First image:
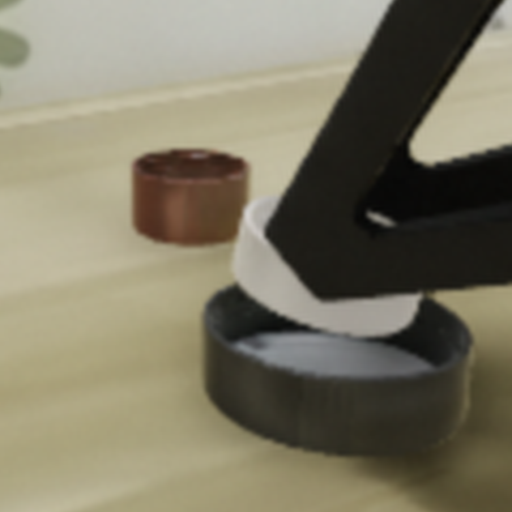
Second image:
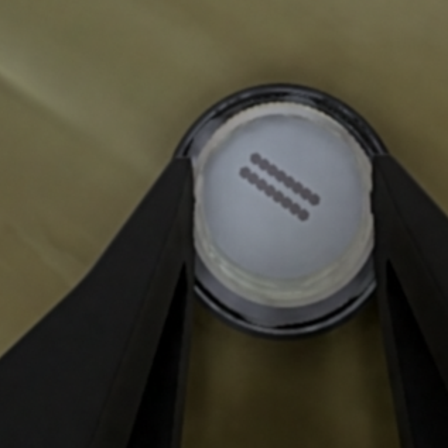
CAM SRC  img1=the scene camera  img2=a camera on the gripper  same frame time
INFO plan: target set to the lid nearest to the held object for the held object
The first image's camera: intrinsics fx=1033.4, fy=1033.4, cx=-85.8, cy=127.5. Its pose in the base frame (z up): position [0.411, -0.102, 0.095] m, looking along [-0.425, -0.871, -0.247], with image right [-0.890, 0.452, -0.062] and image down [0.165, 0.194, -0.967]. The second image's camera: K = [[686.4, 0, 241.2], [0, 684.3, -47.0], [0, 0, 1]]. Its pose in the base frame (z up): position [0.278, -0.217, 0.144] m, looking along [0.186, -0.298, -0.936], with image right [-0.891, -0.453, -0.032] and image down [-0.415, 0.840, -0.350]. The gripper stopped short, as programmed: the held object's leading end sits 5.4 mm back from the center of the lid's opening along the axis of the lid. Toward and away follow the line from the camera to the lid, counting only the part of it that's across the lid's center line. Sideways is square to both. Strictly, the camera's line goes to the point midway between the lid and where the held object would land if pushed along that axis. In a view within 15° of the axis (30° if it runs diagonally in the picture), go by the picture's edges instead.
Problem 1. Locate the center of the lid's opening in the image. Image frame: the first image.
[331, 320]
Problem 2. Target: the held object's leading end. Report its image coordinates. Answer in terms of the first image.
[319, 289]
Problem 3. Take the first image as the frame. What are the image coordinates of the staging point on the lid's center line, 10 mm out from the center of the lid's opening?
[333, 266]
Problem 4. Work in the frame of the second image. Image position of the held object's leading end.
[281, 190]
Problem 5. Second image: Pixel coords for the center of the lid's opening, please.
[281, 204]
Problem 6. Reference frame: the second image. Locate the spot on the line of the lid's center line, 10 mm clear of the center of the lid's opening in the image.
[283, 203]
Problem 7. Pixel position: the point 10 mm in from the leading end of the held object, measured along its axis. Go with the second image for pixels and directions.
[282, 203]
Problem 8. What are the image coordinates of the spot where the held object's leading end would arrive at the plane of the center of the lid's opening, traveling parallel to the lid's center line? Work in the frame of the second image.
[281, 191]
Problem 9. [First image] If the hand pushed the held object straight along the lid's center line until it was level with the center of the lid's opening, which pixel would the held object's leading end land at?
[318, 318]
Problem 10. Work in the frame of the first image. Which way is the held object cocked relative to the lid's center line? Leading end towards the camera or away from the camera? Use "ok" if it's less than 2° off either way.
away
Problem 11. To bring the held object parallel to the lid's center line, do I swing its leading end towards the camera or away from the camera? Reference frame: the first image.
towards
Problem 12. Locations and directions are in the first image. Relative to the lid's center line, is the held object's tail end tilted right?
yes
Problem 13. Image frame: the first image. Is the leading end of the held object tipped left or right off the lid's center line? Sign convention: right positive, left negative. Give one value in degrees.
-12
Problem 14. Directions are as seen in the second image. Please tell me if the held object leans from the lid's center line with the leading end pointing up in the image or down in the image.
up
